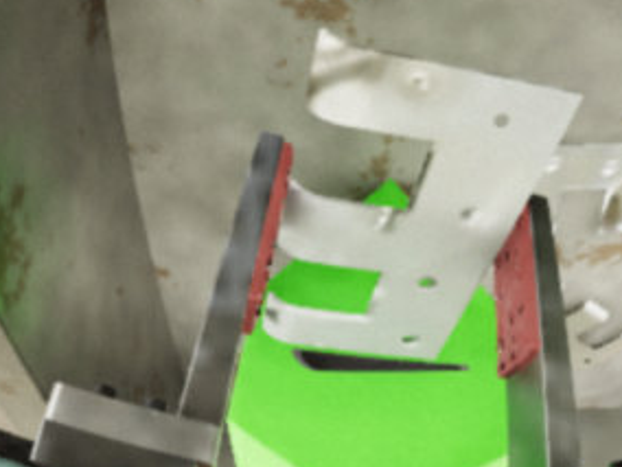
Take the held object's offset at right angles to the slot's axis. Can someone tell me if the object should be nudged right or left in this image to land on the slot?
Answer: It should be nudged right.
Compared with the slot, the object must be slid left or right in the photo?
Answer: Right
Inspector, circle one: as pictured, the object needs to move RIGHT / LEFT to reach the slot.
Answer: Right
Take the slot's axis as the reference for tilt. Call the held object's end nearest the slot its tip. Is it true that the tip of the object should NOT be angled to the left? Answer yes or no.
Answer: yes
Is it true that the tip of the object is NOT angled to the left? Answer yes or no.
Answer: no
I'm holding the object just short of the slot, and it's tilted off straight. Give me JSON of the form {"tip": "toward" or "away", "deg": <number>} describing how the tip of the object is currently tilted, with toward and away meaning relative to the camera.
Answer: {"tip": "away", "deg": 1.6}
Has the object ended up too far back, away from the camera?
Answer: No
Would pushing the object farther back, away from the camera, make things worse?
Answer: No
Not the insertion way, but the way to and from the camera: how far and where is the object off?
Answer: 10.6 mm too close to the camera
